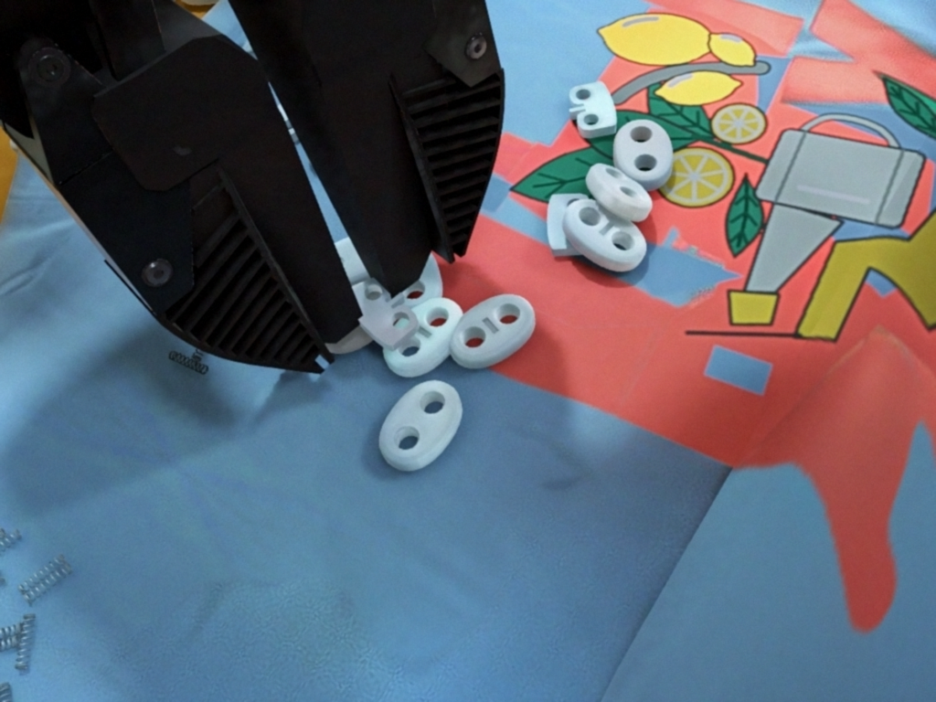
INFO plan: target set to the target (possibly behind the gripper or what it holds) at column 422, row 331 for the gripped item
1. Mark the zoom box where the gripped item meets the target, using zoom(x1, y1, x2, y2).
zoom(310, 190, 540, 420)
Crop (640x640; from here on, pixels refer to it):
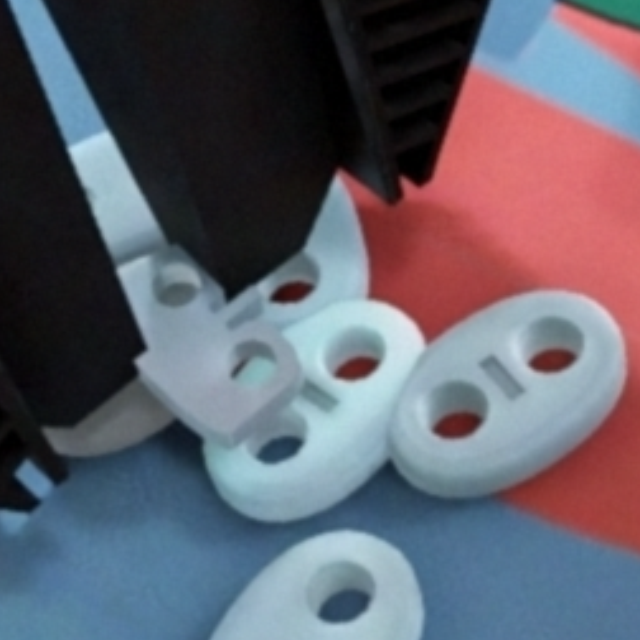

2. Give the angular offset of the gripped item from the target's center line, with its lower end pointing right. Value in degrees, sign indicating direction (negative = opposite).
-3.8

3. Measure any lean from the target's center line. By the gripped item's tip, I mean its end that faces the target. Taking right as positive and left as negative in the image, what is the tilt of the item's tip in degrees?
-3.8°

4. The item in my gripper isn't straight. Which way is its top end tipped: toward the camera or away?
Toward the camera.

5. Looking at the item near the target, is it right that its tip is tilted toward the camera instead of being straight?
No

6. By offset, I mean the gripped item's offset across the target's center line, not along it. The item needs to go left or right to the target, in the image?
Right

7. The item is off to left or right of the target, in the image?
Left

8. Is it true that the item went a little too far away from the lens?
Yes

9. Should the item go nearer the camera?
Yes
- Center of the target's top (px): (313, 393)
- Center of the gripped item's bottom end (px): (207, 349)
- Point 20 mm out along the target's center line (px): (268, 260)
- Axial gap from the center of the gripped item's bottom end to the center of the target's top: 2.7 mm
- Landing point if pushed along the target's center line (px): (214, 365)
